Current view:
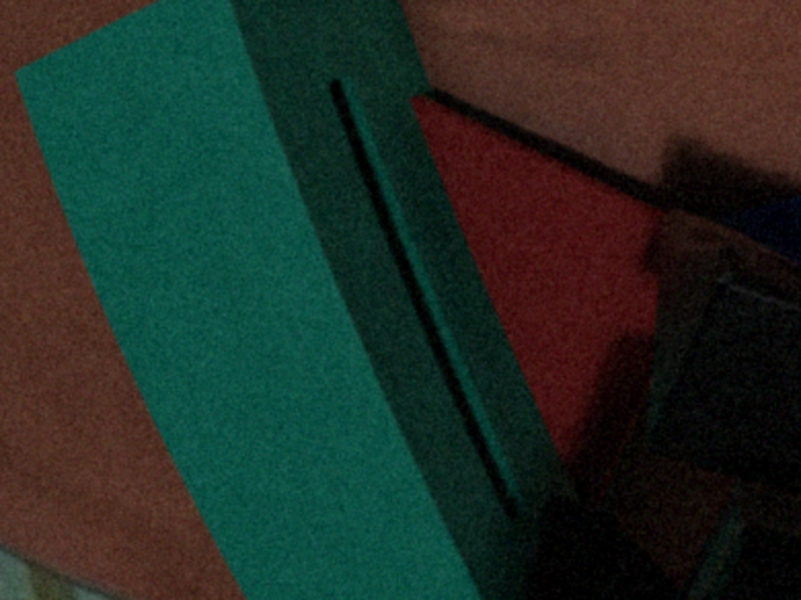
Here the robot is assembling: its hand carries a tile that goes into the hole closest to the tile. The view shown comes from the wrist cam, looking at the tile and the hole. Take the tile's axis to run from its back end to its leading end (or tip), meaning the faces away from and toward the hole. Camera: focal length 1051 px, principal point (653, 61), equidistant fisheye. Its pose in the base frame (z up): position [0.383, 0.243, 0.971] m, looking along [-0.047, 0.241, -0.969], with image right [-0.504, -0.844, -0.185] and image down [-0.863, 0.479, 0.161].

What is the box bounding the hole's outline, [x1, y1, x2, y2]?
[326, 74, 529, 537]
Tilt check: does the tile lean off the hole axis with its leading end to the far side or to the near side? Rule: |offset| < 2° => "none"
far side
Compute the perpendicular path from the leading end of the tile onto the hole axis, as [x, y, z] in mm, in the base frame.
[5.3, -1.0, 10.6]
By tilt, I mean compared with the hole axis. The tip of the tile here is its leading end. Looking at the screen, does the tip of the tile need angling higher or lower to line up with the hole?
Higher
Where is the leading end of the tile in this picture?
(500, 310)
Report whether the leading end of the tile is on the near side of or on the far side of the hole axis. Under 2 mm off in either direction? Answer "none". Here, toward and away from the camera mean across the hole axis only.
far side
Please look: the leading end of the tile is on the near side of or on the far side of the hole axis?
far side
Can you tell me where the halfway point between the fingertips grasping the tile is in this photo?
(676, 391)
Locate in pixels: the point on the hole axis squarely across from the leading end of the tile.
(469, 305)
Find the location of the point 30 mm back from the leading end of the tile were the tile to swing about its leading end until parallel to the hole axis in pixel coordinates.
(651, 270)
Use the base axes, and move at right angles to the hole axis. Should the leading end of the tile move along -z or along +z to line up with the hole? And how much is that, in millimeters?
+z, 10.6 mm
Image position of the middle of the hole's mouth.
(430, 315)
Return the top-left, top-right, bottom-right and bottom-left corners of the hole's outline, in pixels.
(326, 82), (349, 74), (529, 512), (516, 537)
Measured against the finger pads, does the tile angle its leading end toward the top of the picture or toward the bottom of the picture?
down
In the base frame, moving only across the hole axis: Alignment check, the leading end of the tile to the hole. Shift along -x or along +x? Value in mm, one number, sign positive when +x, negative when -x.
5.3
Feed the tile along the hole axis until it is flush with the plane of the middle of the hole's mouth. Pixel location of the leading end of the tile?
(462, 320)
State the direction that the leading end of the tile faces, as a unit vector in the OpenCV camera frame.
[-0.87, 0.38, 0.32]
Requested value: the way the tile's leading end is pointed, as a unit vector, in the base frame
[0.10, 0.99, -0.09]
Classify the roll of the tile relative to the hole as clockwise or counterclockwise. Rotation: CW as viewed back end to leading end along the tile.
clockwise
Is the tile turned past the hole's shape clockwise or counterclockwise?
clockwise
